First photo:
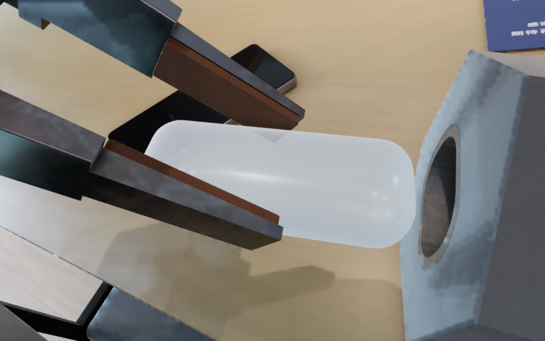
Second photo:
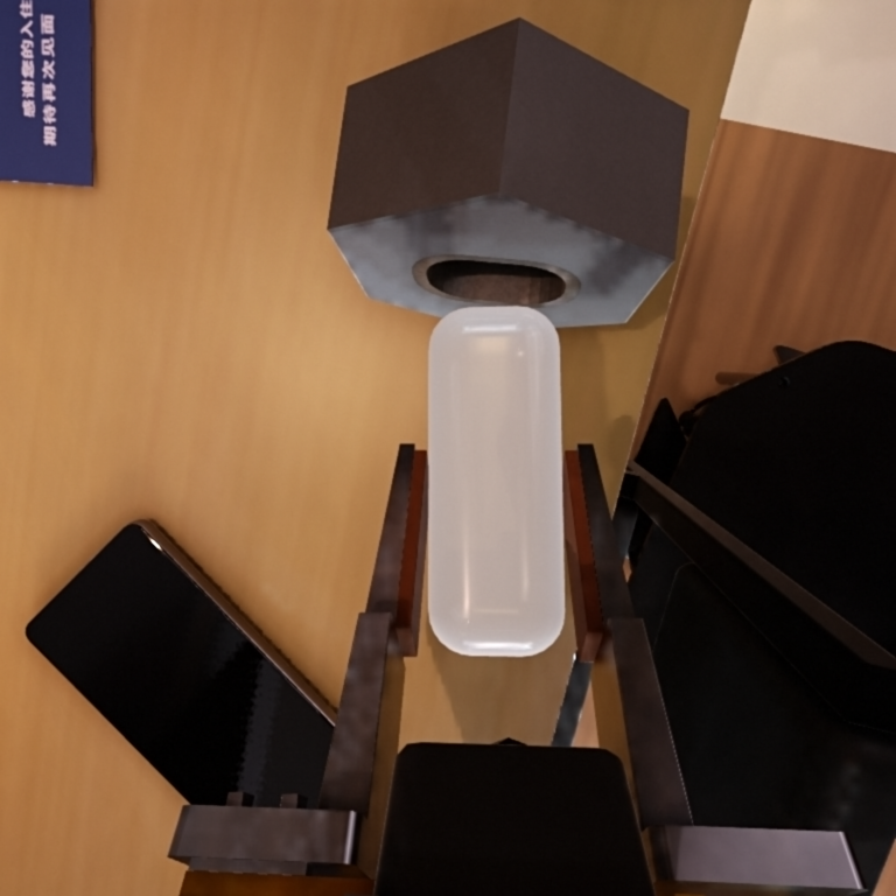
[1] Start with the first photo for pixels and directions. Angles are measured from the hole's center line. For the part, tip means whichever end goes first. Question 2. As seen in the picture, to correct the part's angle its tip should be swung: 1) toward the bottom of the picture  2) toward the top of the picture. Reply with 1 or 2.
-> 1
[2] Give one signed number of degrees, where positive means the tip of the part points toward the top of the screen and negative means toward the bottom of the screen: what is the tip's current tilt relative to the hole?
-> 6
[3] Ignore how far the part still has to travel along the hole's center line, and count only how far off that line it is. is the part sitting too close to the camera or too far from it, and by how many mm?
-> too far from the camera, 3 mm
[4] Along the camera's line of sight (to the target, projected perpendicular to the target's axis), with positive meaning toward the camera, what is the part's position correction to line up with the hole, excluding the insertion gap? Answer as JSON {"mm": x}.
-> {"mm": 3}
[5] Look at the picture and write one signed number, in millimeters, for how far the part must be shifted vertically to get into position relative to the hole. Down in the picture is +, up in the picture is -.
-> -2 mm
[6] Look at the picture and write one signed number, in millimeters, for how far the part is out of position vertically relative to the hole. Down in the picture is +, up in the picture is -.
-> +2 mm
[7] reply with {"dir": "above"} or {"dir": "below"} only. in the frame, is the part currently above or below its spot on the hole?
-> {"dir": "below"}
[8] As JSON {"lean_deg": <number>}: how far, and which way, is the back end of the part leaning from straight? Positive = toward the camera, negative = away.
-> {"lean_deg": 4}
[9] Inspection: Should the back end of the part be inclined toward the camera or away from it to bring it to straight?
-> The back end should be inclined 4° away from the camera.
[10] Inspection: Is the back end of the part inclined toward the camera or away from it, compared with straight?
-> The back end is inclined 4° toward the camera.
